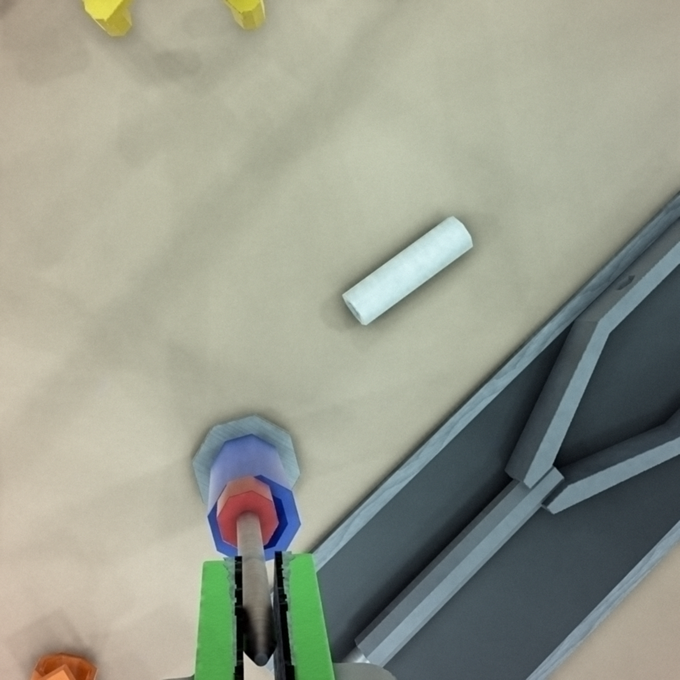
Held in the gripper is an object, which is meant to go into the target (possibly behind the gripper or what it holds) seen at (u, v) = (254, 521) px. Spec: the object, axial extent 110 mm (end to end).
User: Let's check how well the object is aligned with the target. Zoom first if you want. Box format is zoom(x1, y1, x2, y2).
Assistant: zoom(160, 420, 330, 590)
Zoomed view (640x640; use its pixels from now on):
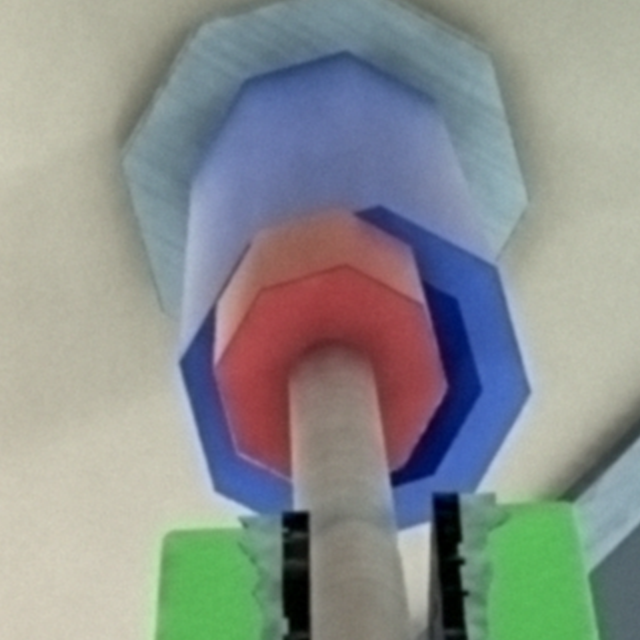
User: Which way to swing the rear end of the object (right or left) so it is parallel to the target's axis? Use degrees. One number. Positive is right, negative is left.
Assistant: 0.3
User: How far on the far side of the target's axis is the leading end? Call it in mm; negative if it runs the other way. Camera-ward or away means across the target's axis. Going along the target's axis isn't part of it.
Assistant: -6.7
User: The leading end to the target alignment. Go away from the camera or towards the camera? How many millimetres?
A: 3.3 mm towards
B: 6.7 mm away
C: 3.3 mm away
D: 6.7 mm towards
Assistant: B
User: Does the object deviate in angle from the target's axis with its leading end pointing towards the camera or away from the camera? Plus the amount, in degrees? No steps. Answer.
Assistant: Away, 0.8 deg
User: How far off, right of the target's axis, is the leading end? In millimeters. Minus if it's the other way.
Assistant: -2.1
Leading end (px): (324, 312)
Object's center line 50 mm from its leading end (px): (342, 496)
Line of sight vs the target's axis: 17.5 deg
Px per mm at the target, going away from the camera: 10.7
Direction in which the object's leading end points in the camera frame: [-0.16, -0.04, 0.99]
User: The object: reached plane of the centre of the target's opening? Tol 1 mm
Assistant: Yes
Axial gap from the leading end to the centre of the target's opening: 0.3 mm
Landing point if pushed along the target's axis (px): (324, 311)
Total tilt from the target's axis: 0.9 deg
